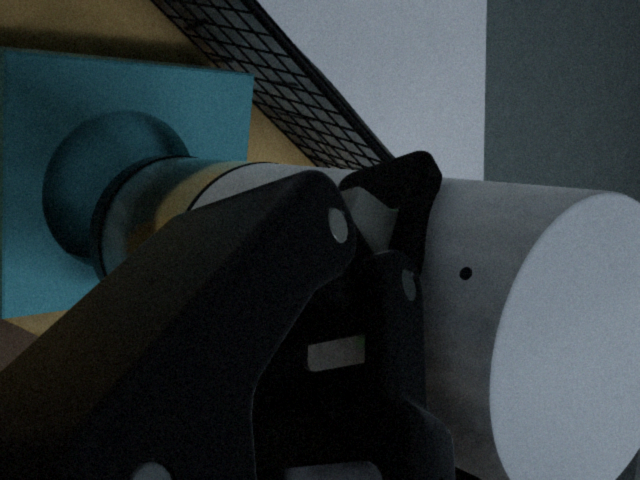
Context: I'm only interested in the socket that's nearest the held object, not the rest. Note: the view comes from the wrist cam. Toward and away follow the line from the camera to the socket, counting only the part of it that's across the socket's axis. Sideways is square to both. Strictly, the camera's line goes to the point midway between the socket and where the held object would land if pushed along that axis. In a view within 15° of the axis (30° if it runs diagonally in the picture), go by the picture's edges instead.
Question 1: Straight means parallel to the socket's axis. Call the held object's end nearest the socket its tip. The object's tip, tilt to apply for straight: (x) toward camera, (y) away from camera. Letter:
x
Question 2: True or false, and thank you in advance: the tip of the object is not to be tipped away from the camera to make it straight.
True
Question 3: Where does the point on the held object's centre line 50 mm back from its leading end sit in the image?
[234, 254]
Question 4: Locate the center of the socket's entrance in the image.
[123, 191]
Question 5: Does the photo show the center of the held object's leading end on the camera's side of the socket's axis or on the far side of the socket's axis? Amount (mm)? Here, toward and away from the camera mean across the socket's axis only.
far side, 10.9 mm
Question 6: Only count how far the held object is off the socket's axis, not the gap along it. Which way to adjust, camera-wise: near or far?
Near.
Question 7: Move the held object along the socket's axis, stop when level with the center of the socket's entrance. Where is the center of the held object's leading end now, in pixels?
[136, 219]
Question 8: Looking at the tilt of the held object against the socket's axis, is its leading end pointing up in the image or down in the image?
down
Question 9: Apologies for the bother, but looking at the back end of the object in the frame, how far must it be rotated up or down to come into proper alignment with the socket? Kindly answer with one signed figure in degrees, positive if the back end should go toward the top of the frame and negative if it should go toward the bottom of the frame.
-5.7°
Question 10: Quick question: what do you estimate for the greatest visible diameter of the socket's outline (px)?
163 px
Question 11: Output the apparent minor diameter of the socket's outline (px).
148 px
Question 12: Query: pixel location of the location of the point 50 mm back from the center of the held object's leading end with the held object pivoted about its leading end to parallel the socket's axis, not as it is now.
[243, 275]
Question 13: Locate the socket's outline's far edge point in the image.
[184, 223]
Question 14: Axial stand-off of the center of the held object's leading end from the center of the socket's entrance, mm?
25.8 mm
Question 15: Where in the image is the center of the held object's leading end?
[168, 236]
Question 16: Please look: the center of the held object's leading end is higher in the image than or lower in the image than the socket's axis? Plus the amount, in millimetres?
lower, 7.6 mm
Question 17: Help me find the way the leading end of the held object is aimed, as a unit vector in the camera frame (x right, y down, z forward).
[-0.59, -0.12, 0.80]
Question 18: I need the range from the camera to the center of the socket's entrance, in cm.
29.2 cm
